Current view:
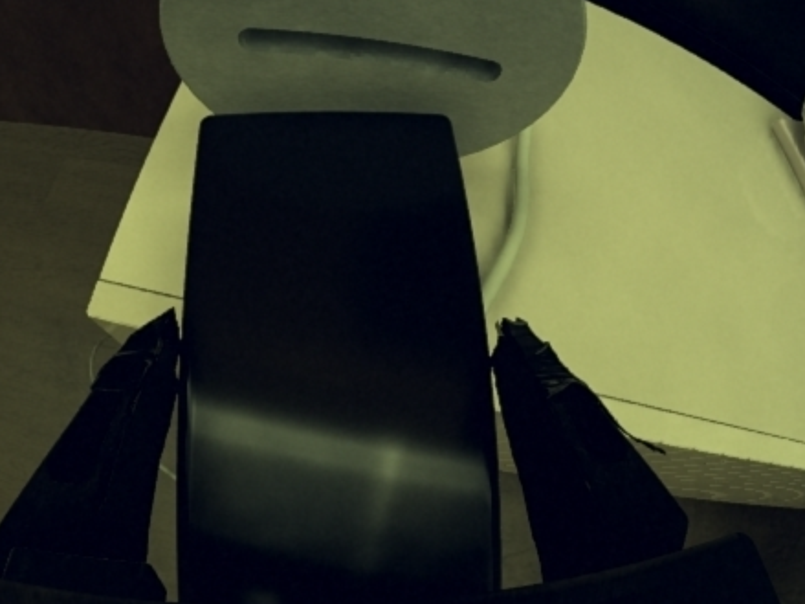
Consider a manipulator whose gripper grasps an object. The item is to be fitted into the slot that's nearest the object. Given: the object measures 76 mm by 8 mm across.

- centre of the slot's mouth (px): (373, 51)
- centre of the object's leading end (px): (326, 114)
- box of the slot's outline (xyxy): [237, 27, 506, 84]
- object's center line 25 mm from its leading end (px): (330, 182)
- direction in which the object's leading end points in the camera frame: [-0.02, -0.96, 0.29]
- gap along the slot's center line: 11.6 mm
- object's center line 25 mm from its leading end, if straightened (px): (320, 183)
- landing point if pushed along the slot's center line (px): (328, 86)
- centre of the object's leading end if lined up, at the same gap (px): (372, 78)
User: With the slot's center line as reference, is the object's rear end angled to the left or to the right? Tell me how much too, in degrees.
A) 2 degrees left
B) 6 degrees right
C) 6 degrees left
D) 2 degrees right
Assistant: B
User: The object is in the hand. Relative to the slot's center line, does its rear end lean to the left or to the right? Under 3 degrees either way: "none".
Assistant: right
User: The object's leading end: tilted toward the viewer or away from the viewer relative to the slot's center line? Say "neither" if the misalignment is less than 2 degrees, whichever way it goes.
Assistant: neither
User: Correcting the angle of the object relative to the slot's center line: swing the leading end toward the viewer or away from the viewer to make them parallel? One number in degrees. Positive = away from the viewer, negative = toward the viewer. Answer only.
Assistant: -1
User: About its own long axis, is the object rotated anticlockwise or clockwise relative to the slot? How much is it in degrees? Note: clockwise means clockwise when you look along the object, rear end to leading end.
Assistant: 3 degrees anticlockwise
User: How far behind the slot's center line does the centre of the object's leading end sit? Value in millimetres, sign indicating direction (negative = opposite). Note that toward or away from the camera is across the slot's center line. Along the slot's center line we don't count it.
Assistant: 16.8
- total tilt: 6 degrees
